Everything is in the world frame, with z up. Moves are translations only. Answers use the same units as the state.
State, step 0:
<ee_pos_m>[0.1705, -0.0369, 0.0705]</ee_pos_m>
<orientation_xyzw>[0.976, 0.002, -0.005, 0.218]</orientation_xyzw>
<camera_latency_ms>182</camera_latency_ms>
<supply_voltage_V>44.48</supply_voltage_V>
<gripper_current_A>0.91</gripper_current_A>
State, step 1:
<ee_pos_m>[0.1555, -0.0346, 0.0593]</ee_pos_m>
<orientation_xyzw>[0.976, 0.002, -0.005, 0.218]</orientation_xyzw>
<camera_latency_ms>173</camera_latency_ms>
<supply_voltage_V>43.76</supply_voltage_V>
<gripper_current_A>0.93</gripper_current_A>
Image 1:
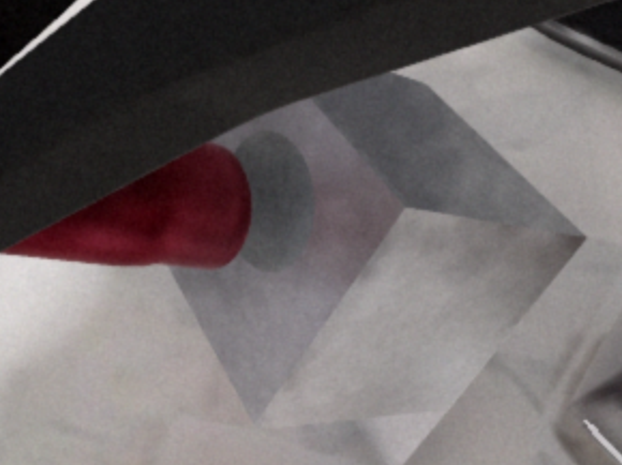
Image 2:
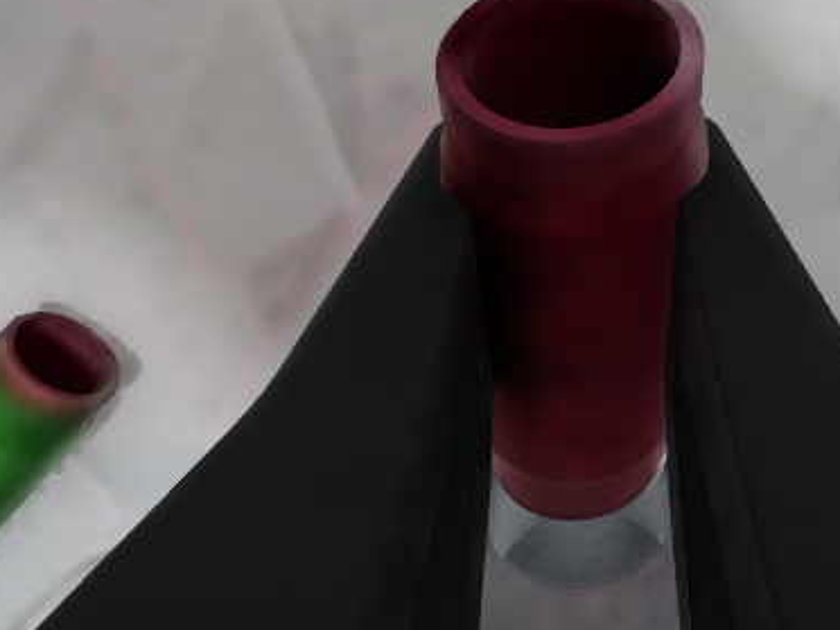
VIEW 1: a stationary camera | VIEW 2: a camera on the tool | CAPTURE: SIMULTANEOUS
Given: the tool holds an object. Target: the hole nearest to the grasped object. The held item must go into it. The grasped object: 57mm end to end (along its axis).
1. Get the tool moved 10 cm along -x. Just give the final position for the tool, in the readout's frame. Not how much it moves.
[0.0555, -0.0346, 0.0593]

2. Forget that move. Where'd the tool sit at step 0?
[0.1705, -0.0369, 0.0705]

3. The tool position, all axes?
[0.1555, -0.0346, 0.0593]
